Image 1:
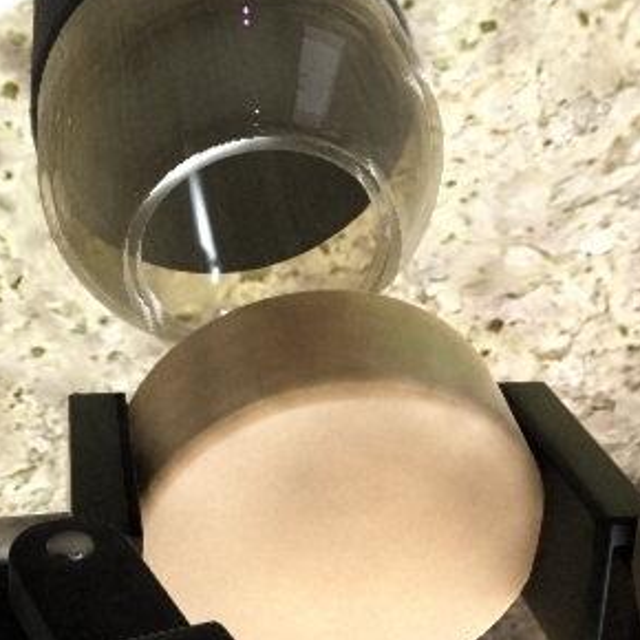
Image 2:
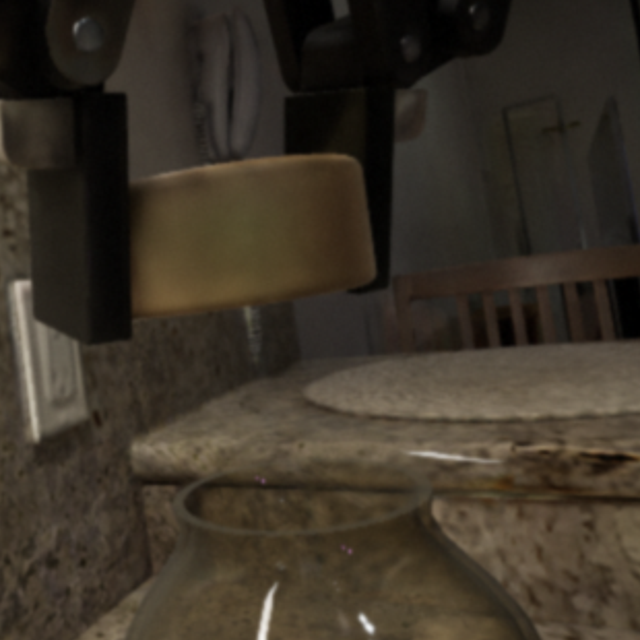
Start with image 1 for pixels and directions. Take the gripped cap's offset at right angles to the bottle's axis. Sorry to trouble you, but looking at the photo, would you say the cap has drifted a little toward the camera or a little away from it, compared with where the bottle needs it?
away
